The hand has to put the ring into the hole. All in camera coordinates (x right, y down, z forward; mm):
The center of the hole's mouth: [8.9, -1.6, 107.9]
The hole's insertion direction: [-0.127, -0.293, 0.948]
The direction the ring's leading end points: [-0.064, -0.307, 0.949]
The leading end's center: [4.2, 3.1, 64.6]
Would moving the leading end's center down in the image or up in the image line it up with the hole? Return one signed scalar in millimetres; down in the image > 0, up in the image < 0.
8.3

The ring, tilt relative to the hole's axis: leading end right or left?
right

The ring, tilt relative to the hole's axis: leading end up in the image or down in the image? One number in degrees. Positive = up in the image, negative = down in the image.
1

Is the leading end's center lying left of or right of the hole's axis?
left
